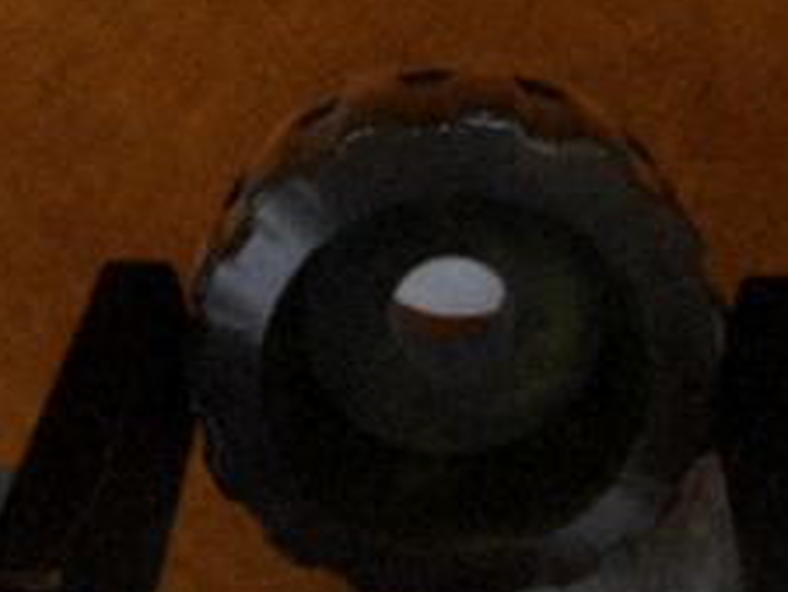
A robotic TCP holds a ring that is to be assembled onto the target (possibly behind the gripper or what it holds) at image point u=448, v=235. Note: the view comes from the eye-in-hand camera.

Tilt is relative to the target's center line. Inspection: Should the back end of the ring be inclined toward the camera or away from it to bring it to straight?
The back end should be inclined 2° away from the camera.
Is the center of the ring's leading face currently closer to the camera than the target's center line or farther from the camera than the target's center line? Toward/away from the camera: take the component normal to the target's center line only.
Farther
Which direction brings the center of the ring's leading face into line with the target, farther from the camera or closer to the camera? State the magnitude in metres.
0.0037 m closer
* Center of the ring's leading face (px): (448, 282)
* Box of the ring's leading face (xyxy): [220, 52, 673, 479]
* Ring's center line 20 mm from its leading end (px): (454, 340)
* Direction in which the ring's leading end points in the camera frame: [-0.01, -0.30, 0.95]
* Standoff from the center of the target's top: 0.0087 m
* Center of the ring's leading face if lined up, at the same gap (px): (444, 255)
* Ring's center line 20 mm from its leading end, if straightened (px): (435, 343)
